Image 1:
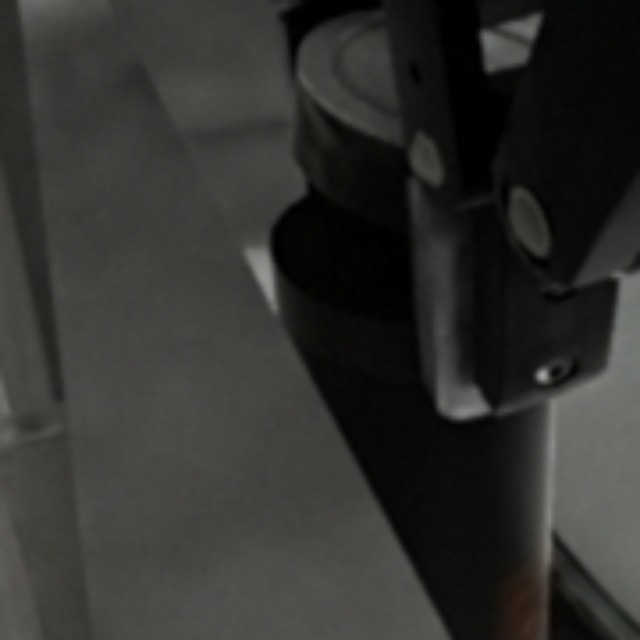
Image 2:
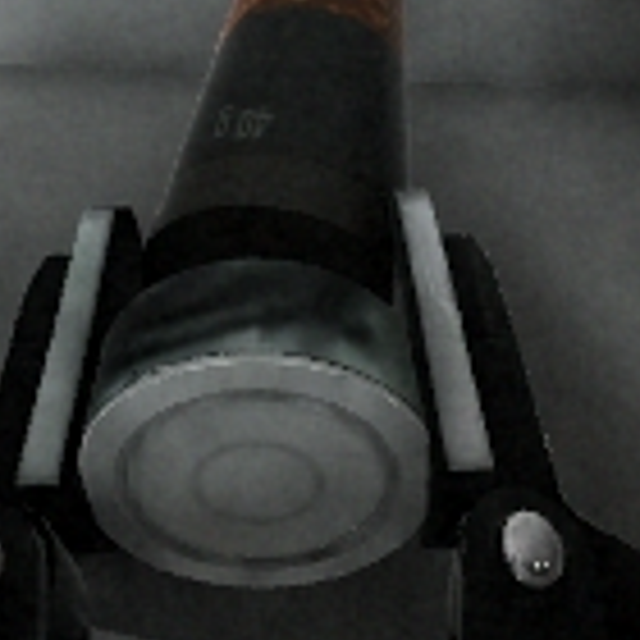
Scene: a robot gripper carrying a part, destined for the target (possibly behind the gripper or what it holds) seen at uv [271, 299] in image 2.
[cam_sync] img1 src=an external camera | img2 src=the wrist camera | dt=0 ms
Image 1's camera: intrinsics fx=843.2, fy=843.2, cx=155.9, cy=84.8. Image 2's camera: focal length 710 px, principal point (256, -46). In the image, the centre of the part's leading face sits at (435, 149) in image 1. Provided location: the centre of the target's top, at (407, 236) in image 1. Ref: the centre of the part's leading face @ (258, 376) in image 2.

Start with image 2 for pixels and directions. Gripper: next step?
Swing the part's rear end 9 degrees left and 8 degrees away from the camera, pivoting on its leading end. Move the part 4 mm away from the camera. Then push it straight on.

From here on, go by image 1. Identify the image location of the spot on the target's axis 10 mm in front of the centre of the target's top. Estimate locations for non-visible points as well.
(405, 175)

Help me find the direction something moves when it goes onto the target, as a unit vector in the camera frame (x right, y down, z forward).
[0.14, 0.92, 0.35]

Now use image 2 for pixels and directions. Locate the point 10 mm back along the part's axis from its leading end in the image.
(257, 458)

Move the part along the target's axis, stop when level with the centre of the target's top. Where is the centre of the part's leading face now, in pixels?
(274, 281)

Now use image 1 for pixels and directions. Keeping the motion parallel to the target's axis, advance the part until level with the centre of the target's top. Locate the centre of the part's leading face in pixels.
(437, 232)
